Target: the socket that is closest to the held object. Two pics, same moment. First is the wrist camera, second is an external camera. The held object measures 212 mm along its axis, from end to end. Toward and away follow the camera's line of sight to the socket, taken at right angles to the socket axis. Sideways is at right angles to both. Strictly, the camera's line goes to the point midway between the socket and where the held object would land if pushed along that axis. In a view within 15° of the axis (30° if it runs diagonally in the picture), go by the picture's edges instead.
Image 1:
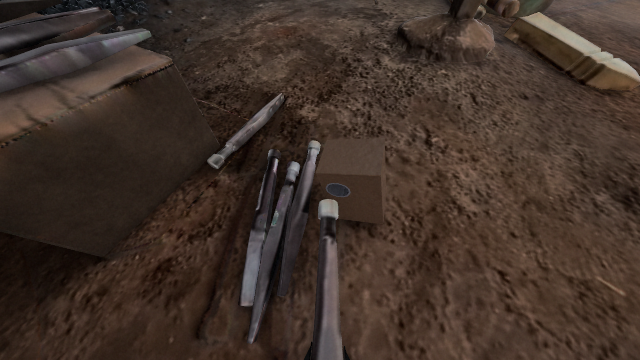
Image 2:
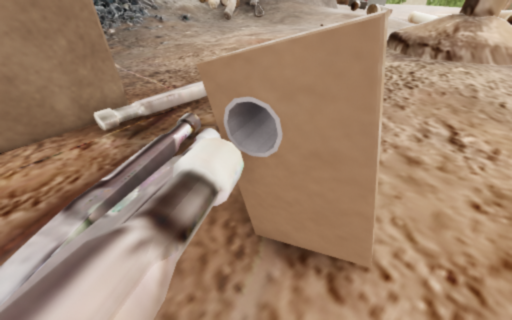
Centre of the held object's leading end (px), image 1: [328, 203]
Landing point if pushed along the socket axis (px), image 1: [331, 193]
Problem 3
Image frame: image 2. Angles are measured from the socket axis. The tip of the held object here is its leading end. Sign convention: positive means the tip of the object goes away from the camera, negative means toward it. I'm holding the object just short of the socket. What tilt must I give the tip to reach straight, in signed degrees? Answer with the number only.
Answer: -13
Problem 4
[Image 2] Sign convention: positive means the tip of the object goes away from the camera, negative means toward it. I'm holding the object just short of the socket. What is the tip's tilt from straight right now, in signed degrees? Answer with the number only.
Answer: 13
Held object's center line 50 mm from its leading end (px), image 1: [327, 251]
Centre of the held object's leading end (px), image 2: [220, 158]
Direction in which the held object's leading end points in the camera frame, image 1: [0.04, -0.76, 0.65]
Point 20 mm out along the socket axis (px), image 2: [221, 155]
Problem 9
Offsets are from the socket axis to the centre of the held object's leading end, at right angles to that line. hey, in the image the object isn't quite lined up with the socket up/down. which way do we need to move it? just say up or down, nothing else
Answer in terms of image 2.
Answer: up
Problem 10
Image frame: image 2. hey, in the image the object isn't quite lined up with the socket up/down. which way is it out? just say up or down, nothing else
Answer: down
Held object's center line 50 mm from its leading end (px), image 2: [113, 288]
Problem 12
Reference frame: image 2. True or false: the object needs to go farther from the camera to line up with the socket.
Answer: False
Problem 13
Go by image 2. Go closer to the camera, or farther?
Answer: Closer.
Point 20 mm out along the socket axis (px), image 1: [333, 207]
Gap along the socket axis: 12 mm
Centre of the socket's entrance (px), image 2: [251, 129]
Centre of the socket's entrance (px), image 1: [337, 190]
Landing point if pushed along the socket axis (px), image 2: [237, 143]
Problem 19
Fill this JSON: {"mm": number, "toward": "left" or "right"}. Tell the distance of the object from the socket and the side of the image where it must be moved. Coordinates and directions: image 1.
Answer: {"mm": 6, "toward": "right"}
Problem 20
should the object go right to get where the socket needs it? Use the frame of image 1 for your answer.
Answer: yes
